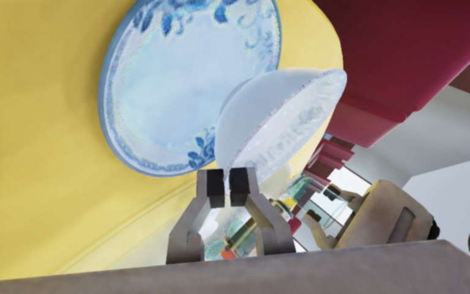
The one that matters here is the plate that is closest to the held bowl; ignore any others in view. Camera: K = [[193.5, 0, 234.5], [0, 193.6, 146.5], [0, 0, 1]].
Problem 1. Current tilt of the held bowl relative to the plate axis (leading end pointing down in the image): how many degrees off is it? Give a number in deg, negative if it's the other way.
-7
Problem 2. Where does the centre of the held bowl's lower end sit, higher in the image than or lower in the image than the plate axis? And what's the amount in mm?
Higher, 9 mm
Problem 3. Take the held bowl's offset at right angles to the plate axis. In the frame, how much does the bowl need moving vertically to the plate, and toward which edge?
9 mm, toward the bottom edge
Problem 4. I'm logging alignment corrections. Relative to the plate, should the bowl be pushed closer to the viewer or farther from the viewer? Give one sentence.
It should be pushed closer to the viewer.
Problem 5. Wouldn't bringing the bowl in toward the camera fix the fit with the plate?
Yes
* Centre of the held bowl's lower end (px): (243, 104)
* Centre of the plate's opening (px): (216, 99)
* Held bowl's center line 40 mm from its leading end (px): (277, 137)
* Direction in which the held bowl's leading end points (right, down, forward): [-0.62, -0.68, 0.39]
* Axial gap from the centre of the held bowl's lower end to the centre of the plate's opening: 17 mm
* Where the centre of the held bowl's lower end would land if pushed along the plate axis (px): (228, 95)
